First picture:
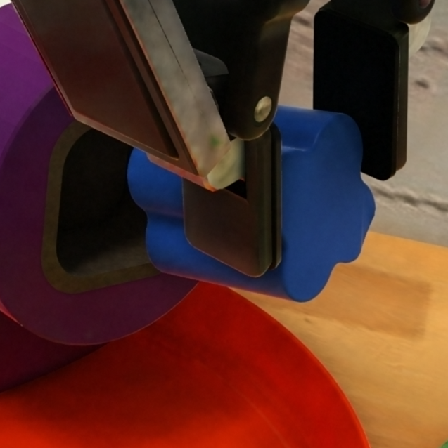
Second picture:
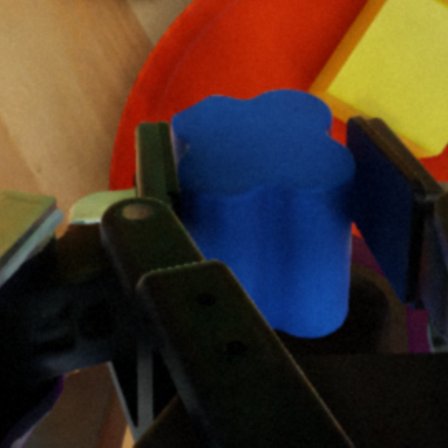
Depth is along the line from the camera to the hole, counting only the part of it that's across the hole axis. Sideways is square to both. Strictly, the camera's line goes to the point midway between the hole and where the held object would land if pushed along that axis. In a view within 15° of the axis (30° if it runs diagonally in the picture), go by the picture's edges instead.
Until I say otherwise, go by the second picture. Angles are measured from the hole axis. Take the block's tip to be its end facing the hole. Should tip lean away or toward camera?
toward

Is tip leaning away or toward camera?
away

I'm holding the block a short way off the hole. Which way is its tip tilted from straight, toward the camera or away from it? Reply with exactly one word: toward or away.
away

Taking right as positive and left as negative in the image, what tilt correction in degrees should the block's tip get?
-9°

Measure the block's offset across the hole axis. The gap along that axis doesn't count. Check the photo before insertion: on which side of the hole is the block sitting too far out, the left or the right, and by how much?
The left, 12 mm

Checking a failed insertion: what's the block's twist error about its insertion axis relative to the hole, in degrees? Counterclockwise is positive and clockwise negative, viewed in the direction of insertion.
19°
